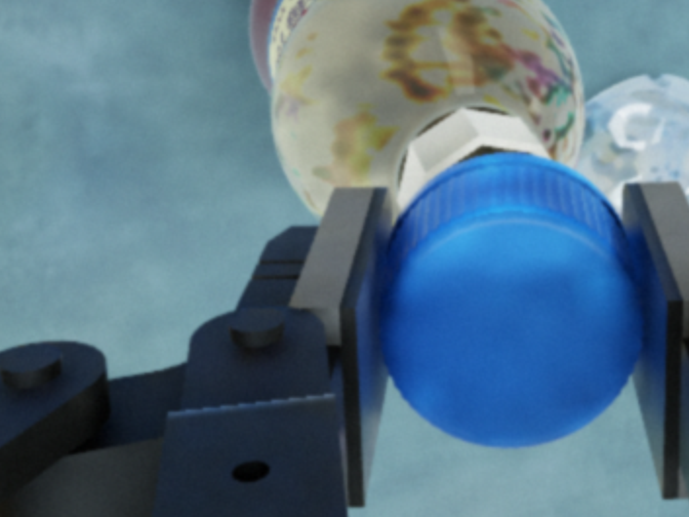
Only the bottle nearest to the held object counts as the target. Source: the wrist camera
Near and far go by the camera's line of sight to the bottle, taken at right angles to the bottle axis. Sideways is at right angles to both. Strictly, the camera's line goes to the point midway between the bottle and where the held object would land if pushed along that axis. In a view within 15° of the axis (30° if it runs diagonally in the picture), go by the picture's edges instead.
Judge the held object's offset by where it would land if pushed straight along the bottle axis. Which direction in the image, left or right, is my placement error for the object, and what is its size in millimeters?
Left, 2 mm

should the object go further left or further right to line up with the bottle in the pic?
further right

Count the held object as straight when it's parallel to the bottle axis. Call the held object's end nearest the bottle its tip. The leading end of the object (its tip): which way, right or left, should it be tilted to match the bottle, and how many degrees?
Left, 10.3°

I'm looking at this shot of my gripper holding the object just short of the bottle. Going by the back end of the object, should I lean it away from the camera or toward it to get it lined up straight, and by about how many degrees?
Away from the camera, 5.5°

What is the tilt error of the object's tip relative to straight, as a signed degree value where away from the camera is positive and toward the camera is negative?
+5.5°

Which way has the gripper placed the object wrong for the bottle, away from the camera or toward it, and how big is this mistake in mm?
Toward the camera, 7 mm.

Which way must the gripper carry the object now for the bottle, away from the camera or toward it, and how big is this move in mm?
Away from the camera, 7 mm.

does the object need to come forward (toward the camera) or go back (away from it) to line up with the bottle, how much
back, 7 mm
